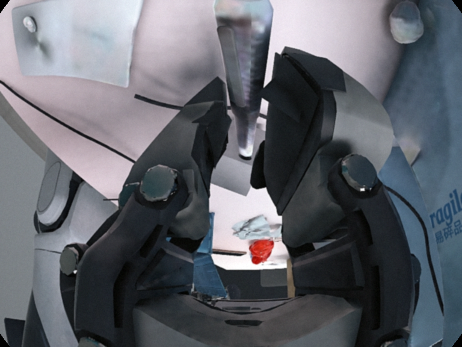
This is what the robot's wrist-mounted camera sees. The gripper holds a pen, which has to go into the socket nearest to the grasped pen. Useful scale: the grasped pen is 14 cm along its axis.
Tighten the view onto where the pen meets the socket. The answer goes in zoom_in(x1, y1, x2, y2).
zoom_in(200, 100, 300, 200)
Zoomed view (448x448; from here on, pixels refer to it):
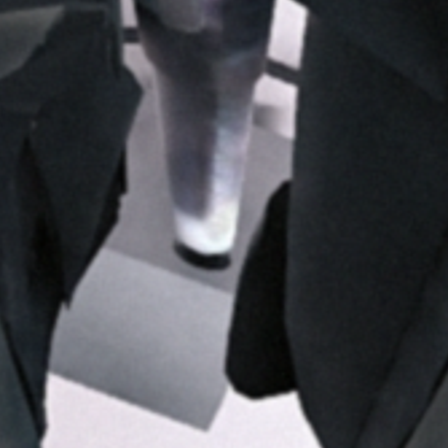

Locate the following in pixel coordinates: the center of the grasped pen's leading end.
[204, 246]

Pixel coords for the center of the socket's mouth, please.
[201, 253]

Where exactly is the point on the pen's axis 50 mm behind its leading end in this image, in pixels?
[202, 165]

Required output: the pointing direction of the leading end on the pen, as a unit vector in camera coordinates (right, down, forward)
[0.08, 0.12, 0.99]

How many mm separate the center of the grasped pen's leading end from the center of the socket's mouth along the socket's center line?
2 mm

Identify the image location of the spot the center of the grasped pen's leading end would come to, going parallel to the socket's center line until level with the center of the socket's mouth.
[201, 253]

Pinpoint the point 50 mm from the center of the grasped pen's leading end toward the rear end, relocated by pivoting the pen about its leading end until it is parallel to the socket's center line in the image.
[271, 39]

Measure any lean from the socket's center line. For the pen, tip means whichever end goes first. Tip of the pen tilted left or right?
Right

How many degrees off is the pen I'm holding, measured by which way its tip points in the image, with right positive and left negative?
4°

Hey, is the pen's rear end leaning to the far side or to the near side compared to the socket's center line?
Near side
